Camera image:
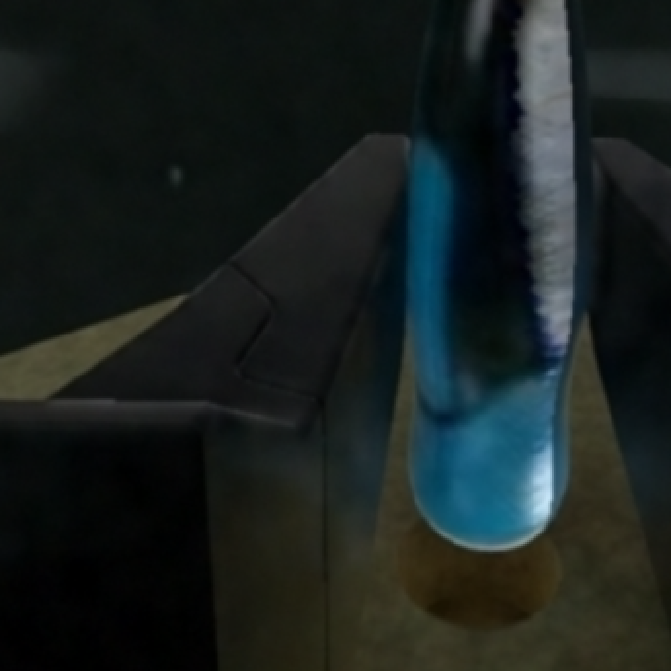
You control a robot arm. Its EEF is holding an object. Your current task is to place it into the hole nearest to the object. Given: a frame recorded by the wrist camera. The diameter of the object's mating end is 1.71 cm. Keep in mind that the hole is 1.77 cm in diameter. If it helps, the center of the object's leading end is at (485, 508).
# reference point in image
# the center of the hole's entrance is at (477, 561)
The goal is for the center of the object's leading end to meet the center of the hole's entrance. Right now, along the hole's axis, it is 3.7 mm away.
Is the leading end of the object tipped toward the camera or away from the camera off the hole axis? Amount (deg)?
Away, 4°

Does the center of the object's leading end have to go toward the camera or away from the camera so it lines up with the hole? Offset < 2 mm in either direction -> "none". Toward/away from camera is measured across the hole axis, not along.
Toward

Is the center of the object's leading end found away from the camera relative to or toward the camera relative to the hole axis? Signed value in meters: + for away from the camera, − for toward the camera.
0.004
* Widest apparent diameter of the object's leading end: 131 px
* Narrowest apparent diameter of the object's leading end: 98 px
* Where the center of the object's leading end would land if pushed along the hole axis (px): (484, 536)
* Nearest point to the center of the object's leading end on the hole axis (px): (478, 533)
